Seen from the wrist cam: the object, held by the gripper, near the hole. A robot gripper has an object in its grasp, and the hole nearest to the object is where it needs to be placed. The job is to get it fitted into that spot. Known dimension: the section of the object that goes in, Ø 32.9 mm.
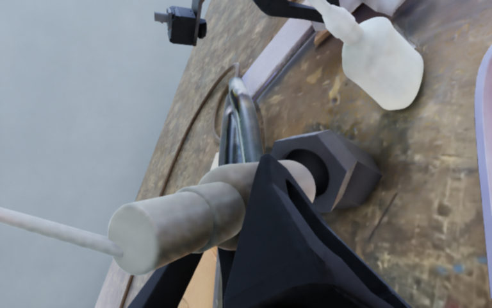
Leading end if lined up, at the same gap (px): [294, 180]
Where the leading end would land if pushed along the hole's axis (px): [295, 183]
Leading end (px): [288, 187]
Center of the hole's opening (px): [301, 175]
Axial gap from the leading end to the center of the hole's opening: 11.6 mm
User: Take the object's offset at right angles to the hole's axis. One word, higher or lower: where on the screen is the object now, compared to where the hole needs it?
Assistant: lower
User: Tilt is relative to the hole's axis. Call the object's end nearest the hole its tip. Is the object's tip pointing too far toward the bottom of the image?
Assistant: Yes
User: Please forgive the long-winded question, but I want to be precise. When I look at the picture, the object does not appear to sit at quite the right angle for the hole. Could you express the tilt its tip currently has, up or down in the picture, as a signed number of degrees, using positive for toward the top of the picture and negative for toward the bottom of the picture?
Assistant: -9°
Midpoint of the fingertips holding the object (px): [244, 183]
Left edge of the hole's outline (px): [276, 172]
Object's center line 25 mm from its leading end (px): [273, 192]
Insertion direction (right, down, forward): [0.49, -0.15, 0.86]
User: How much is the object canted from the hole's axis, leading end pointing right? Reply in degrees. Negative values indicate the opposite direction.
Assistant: -2
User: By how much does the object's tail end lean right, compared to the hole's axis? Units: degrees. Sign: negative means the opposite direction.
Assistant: 2
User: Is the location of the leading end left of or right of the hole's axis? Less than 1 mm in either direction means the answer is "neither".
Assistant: Left
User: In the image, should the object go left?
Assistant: No
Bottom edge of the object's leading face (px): [286, 215]
